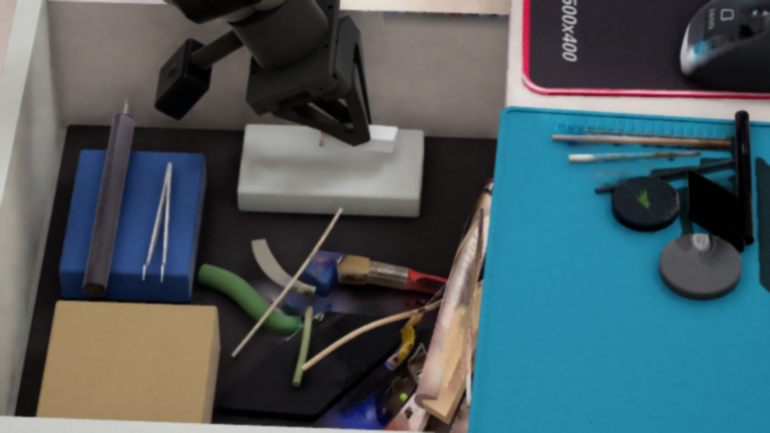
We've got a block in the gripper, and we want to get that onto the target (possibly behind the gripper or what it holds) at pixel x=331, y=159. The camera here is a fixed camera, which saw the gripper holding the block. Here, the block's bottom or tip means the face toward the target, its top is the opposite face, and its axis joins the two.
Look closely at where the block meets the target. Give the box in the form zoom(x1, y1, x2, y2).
zoom(160, 0, 550, 390)
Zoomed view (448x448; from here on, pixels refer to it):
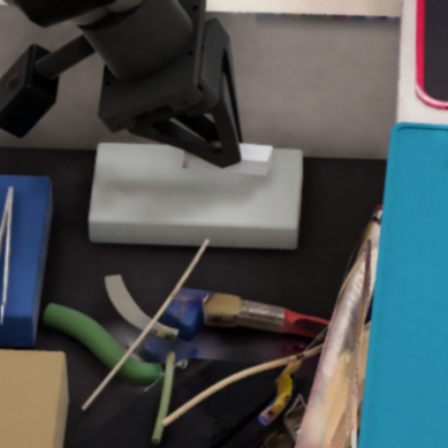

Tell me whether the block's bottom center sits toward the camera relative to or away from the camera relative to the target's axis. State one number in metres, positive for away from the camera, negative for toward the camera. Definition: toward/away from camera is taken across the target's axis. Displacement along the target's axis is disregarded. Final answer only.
-0.0034

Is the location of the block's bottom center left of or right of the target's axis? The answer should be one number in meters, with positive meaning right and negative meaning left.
0.0192

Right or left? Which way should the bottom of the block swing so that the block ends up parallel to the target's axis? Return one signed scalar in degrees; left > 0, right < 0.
-4

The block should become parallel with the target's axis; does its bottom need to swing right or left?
Right

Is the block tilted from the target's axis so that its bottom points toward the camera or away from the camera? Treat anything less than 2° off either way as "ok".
ok

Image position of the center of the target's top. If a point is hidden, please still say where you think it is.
(196, 183)

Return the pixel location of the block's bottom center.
(226, 164)

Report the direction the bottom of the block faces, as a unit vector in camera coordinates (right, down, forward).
[-0.07, 0.68, 0.73]

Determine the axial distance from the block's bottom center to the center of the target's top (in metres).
0.0190

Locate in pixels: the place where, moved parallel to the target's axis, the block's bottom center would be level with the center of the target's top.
(227, 186)
